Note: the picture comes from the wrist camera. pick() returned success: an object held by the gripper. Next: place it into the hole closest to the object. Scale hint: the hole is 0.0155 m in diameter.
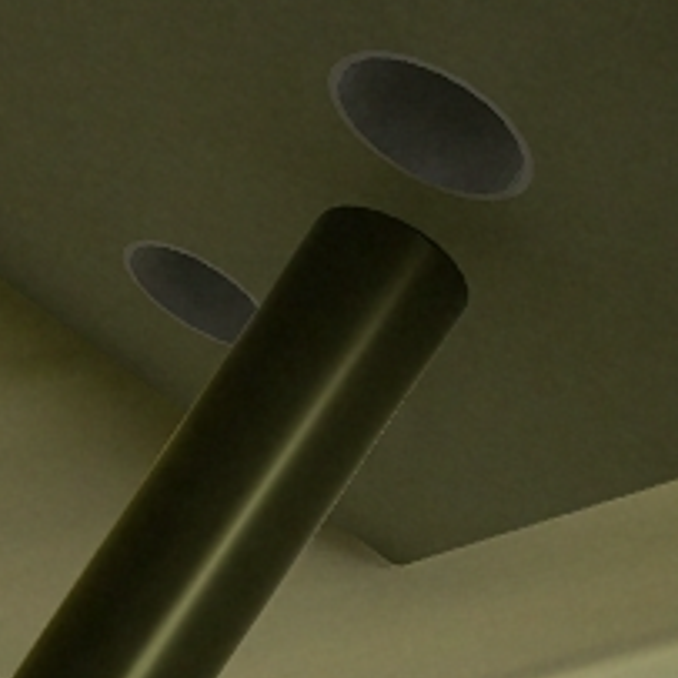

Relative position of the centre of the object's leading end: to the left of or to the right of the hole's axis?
right
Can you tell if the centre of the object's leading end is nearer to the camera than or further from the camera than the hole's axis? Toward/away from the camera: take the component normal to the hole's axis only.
further
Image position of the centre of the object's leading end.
[395, 256]
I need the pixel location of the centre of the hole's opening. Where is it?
[428, 127]
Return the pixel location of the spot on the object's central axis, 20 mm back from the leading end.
[265, 458]
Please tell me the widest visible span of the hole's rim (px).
208
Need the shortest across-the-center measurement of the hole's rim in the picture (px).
100
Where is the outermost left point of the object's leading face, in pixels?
[321, 211]
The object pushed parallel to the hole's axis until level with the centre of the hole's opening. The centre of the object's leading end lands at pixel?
[436, 193]
